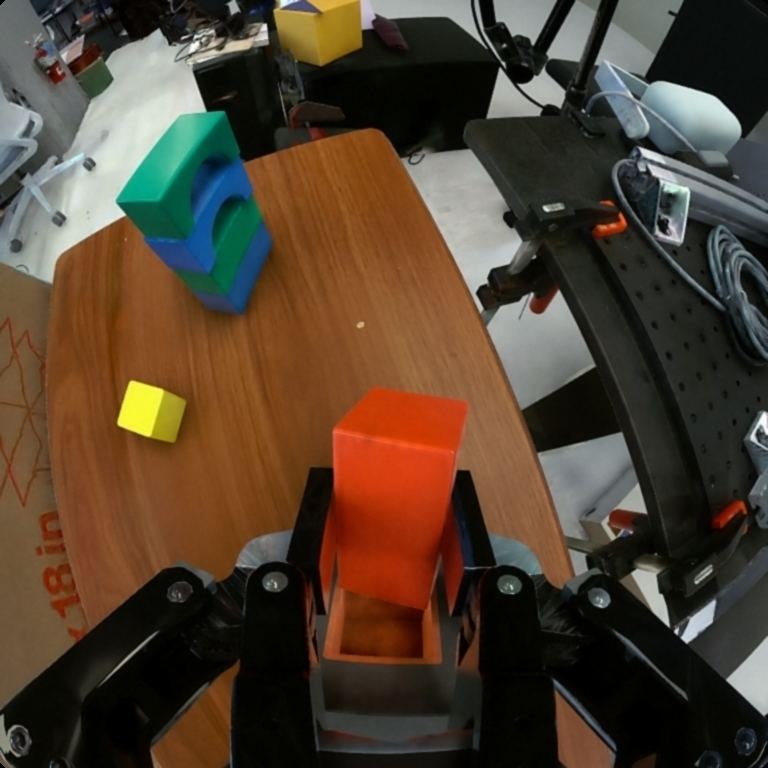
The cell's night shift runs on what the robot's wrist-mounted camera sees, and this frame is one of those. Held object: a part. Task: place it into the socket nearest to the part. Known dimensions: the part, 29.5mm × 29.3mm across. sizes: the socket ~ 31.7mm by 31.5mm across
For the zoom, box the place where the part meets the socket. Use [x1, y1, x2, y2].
[220, 360, 600, 740]
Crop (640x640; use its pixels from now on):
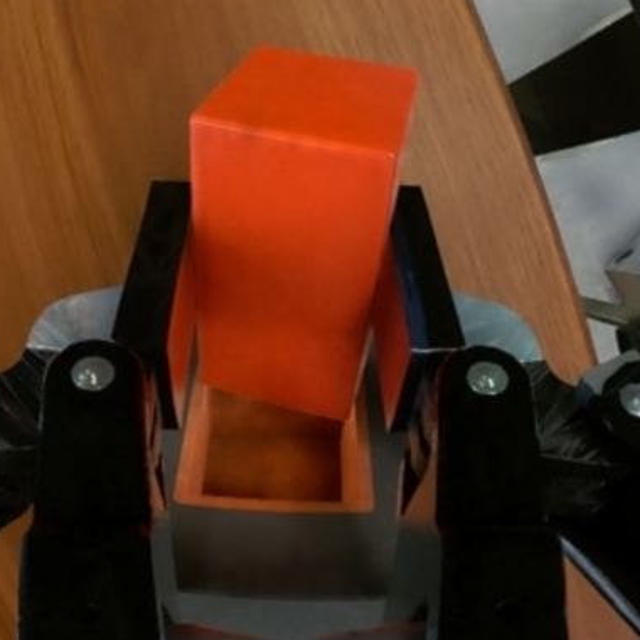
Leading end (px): (293, 352)
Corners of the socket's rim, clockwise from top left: (207, 370), (352, 378), (360, 502), (187, 493)
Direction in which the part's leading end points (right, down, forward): [-0.04, 0.93, 0.36]
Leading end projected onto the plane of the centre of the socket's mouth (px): (290, 383)
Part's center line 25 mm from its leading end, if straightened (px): (301, 261)
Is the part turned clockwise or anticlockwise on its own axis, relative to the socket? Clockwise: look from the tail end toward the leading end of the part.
Clockwise
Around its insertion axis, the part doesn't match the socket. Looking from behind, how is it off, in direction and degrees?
Clockwise by 15°
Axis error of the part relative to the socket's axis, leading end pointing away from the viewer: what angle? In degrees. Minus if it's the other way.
1
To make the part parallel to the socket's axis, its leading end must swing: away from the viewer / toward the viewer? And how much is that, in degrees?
Toward, 1°
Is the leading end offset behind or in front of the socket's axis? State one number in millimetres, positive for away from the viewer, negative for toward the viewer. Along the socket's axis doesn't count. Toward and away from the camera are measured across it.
14
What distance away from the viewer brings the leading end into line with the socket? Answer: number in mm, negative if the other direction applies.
-14
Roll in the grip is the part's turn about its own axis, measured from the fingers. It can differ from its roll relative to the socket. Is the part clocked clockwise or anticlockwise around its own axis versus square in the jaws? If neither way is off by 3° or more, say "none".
Clockwise
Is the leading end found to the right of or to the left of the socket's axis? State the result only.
Right
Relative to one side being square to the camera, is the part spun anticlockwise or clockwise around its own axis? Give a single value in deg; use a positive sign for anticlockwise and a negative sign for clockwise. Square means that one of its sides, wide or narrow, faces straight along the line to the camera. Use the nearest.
-12
